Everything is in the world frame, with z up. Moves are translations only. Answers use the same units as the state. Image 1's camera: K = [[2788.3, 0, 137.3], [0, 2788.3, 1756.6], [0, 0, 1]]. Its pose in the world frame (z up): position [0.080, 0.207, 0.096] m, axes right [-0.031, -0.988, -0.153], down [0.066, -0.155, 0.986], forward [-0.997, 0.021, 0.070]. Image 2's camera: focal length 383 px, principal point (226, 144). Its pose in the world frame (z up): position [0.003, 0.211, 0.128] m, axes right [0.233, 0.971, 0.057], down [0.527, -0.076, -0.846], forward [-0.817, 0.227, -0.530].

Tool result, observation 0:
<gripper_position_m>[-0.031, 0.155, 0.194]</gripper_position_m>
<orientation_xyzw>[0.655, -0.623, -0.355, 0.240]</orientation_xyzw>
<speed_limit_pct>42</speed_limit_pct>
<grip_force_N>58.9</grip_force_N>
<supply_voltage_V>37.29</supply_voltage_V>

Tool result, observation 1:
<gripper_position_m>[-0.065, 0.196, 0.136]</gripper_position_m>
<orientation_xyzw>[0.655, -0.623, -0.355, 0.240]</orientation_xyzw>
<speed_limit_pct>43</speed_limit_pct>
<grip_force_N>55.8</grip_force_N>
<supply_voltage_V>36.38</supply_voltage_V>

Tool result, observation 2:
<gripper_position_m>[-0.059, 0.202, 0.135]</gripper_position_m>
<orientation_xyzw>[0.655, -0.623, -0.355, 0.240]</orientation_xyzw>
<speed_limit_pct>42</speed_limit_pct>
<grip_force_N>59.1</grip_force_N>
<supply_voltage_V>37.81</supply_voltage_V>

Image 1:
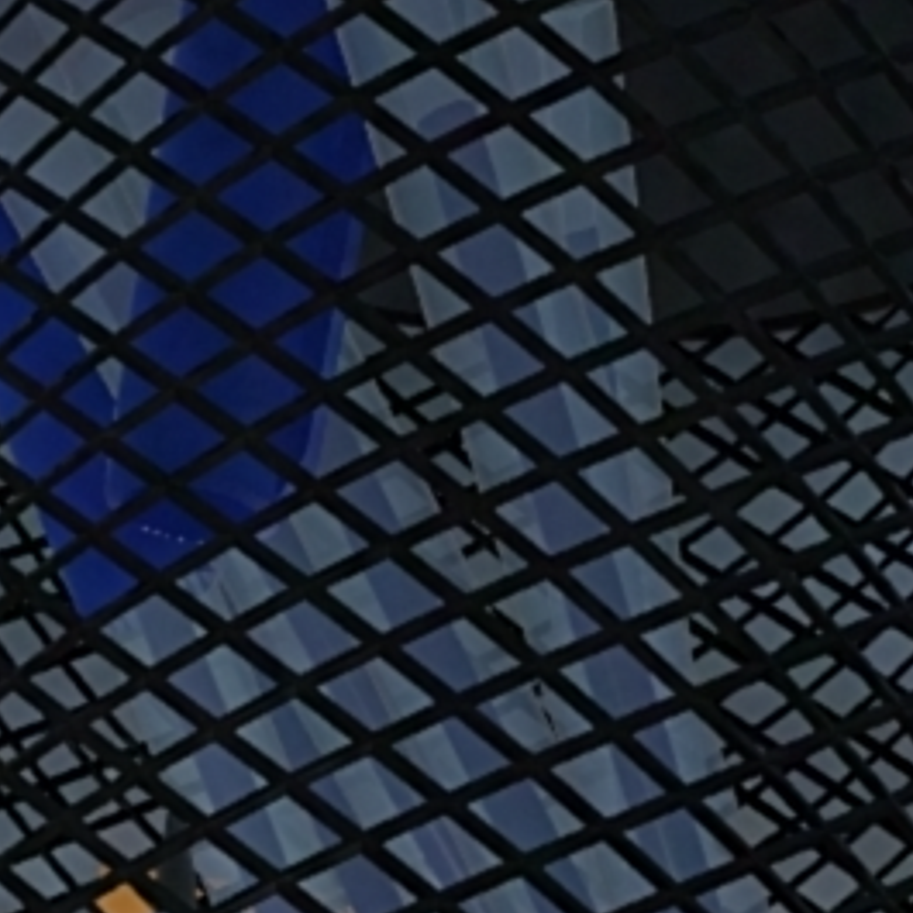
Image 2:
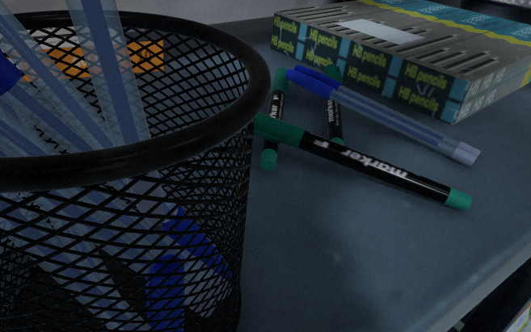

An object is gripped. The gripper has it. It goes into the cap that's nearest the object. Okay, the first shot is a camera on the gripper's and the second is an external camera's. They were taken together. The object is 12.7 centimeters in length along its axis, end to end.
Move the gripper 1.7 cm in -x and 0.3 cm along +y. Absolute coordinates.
[-0.076, 0.205, 0.135]

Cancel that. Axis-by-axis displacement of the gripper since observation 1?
[0.006, 0.006, -0.001]

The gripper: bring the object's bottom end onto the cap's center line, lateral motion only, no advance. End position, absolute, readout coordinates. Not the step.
[-0.064, 0.204, 0.135]
